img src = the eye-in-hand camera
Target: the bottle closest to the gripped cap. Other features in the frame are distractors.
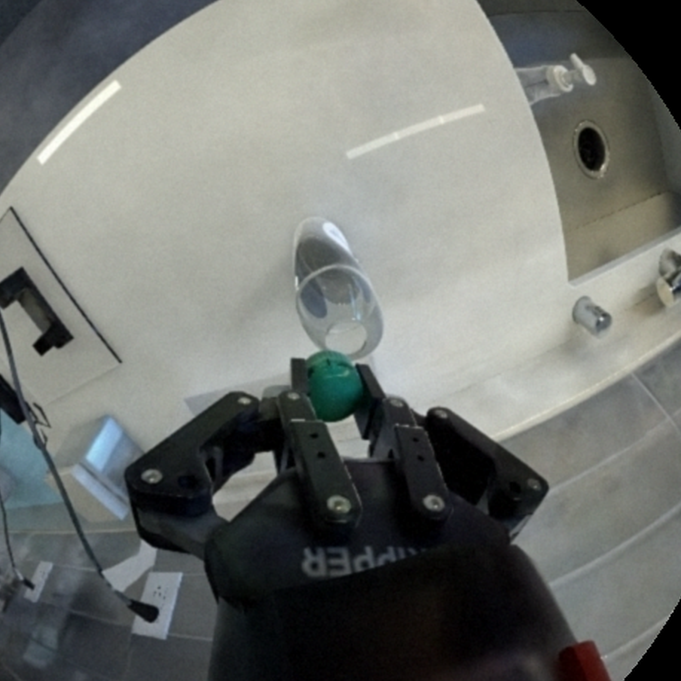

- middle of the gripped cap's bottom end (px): (326, 377)
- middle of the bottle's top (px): (345, 337)
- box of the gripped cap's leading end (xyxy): [297, 349, 355, 403]
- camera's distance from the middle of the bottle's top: 19.2 cm
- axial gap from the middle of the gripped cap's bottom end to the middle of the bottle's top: 29 mm
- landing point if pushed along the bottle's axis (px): (324, 347)
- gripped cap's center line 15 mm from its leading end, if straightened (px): (328, 396)

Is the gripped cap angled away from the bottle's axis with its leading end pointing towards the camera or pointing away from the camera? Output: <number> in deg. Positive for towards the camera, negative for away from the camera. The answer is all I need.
-11

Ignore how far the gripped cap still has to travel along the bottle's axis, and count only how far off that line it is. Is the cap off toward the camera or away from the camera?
away from the camera

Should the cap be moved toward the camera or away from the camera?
toward the camera

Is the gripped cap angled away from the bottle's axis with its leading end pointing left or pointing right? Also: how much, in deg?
7° left
